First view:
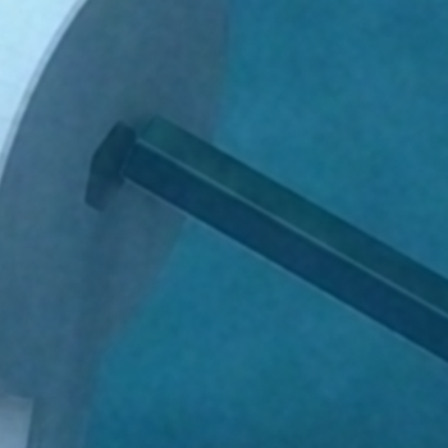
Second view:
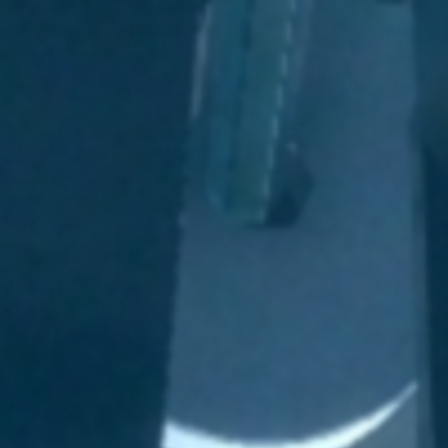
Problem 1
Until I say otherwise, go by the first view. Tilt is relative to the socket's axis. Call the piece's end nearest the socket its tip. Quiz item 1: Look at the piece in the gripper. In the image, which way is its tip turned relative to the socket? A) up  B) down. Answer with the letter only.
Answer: A

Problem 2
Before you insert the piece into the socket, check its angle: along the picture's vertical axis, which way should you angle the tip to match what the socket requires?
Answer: Down

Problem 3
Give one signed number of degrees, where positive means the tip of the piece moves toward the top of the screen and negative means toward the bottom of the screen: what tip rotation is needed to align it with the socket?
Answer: -9

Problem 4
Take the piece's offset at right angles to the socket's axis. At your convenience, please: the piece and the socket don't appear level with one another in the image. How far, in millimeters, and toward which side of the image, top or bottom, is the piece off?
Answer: Toward the top, 3 mm

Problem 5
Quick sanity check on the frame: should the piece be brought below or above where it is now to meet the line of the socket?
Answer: Below

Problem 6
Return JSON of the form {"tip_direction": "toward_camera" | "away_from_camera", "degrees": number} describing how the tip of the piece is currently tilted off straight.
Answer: {"tip_direction": "toward_camera", "degrees": 12}
